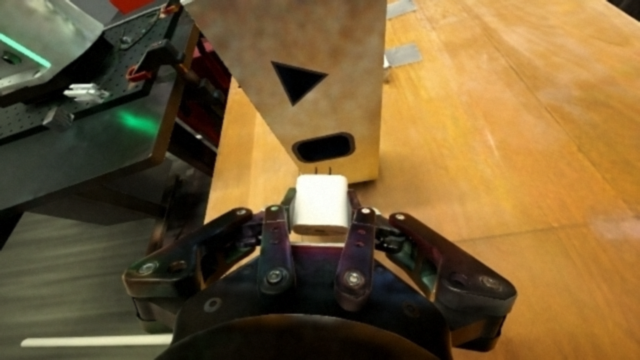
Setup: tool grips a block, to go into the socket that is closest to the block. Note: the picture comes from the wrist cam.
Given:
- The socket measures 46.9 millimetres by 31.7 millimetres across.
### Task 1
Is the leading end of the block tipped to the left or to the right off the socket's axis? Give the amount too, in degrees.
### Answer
7 degrees right

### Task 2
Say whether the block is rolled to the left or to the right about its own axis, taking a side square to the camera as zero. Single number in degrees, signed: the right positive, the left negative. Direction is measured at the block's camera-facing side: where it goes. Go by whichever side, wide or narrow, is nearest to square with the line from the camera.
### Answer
-5

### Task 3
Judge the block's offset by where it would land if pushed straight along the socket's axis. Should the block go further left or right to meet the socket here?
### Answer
right

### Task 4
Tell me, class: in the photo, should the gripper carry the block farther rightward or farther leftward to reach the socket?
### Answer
It should carry it farther rightward.

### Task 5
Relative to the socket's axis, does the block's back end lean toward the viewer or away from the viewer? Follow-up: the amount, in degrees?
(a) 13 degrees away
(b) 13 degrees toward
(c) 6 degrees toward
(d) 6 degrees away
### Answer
c

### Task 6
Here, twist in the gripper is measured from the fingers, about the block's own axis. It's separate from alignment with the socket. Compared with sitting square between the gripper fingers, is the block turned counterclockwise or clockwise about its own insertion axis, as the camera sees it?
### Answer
Counterclockwise

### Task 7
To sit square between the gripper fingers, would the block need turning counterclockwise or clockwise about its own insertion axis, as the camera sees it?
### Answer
Clockwise

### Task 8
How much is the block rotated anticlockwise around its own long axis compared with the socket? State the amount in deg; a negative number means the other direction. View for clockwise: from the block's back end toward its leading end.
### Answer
-10

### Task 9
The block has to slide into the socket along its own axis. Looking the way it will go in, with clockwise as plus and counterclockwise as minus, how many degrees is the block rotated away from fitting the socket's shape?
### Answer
+10°

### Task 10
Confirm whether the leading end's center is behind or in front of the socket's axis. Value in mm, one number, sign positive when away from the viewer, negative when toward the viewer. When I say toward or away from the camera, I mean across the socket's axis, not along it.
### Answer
6.1

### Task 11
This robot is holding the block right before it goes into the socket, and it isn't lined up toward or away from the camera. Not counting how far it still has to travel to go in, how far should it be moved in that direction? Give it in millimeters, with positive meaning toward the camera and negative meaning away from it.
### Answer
+6.1 mm

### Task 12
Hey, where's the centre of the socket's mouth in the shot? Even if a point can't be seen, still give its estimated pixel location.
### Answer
x=324, y=149

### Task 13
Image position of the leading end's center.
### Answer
x=323, y=168

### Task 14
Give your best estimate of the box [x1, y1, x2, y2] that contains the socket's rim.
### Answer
[297, 135, 350, 161]

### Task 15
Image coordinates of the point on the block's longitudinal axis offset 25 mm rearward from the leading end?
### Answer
x=321, y=192

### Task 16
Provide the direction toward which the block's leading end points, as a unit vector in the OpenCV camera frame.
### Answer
[0.05, -0.85, 0.53]

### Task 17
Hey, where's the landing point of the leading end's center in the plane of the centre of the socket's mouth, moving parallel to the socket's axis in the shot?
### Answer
x=321, y=153
